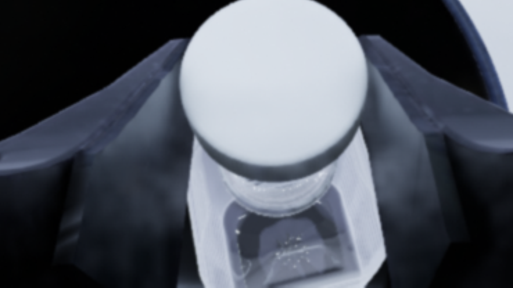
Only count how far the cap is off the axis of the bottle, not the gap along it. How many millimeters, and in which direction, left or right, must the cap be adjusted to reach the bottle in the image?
1.7 mm, left
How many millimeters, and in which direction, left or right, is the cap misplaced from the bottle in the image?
1.7 mm, right
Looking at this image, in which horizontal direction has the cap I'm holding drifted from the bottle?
To the right.
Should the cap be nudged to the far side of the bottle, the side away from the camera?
Yes
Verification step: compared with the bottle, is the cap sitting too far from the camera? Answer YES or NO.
NO
